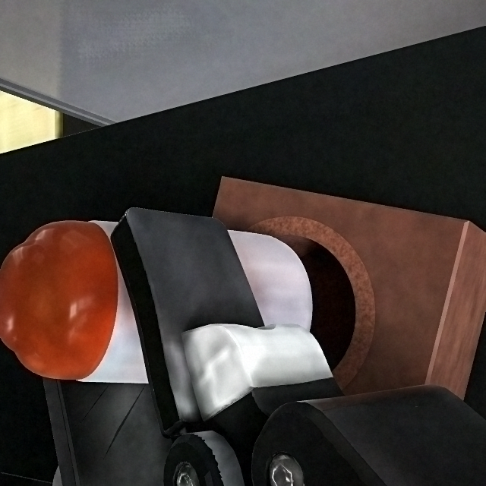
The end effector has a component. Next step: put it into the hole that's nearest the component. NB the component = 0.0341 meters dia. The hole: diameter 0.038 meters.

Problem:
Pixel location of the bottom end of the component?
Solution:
[266, 308]

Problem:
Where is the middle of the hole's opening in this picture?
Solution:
[282, 310]

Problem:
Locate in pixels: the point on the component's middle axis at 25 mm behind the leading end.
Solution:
[178, 304]

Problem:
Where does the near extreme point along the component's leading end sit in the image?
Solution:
[317, 310]

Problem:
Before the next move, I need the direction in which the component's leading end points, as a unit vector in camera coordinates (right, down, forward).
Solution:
[0.76, 0.11, 0.64]

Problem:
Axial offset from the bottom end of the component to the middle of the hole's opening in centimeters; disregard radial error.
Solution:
0.83 cm

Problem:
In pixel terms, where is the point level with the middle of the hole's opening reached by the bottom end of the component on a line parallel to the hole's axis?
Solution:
[283, 309]

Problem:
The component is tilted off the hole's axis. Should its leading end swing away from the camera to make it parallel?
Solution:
Yes

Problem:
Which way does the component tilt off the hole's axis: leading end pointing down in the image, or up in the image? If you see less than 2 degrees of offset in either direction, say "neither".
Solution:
neither

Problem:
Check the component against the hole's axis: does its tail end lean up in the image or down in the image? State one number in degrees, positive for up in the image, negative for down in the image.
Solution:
0
